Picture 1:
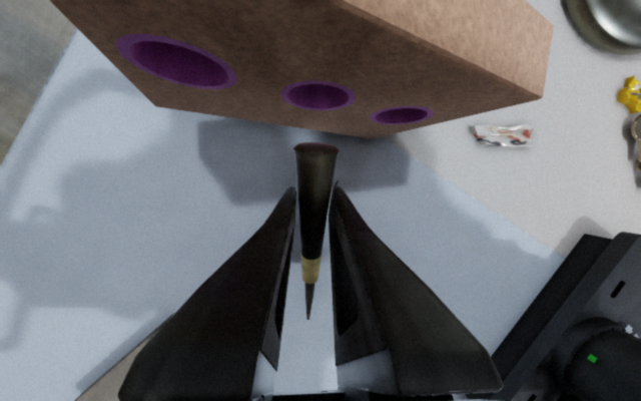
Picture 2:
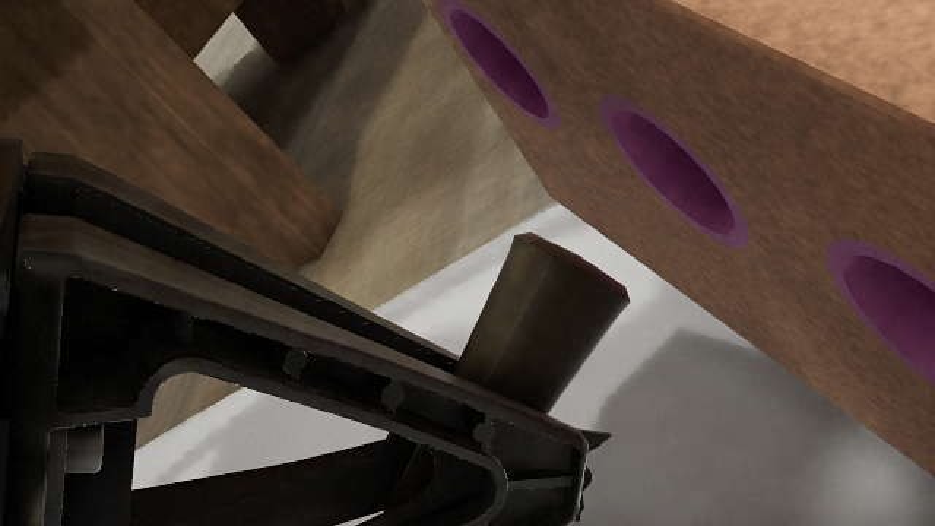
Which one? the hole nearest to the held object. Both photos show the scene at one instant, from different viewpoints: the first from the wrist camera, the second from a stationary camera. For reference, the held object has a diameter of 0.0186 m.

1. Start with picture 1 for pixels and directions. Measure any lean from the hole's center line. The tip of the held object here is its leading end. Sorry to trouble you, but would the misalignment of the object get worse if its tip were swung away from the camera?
No
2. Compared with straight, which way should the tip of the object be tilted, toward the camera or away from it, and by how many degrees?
Away from the camera, 18.0°
